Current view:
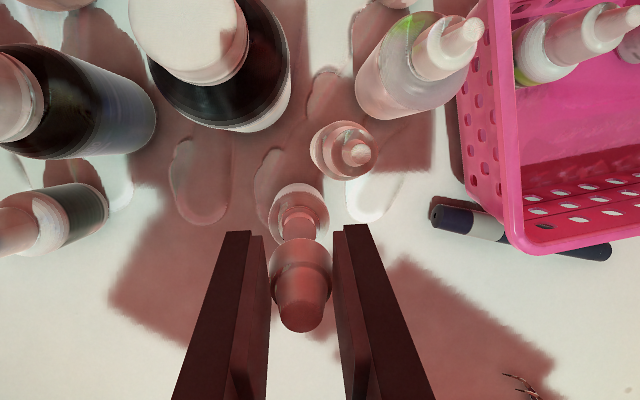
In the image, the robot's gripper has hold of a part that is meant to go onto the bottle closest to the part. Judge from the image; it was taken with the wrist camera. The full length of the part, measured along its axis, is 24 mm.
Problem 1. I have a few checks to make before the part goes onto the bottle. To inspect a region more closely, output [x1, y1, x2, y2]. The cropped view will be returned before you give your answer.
[190, 180, 370, 360]
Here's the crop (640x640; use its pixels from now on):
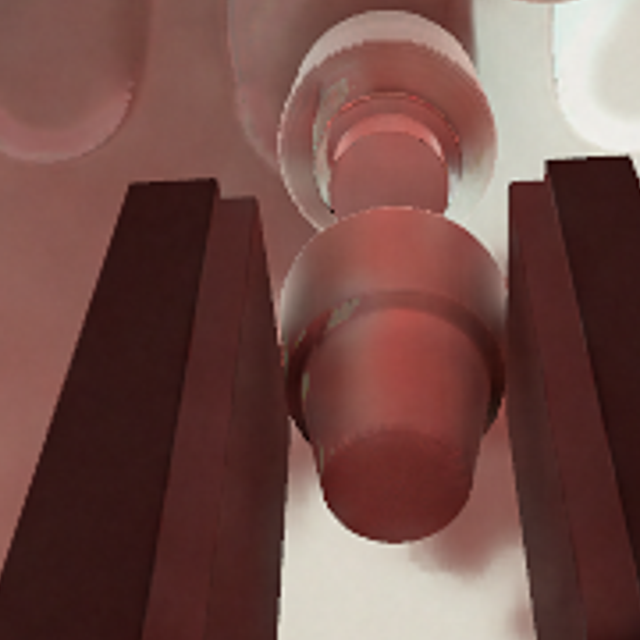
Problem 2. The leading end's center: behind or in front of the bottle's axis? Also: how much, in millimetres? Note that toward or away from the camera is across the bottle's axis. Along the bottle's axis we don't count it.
behind, 0.3 mm
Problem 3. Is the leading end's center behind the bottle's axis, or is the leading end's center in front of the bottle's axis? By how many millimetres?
behind, 0.3 mm
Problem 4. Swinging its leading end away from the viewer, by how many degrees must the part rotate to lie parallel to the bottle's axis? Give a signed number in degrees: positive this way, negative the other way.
8
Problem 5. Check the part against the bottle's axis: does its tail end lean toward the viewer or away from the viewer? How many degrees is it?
away, 8 degrees
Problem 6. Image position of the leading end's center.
(394, 306)
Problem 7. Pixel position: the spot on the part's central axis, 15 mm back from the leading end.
(396, 408)
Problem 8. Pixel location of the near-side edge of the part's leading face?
(392, 203)
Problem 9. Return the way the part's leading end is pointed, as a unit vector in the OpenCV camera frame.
[-0.07, -0.31, 0.95]
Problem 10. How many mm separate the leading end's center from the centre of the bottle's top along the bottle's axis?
35.2 mm
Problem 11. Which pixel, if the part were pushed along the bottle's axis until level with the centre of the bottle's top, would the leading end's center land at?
(391, 192)
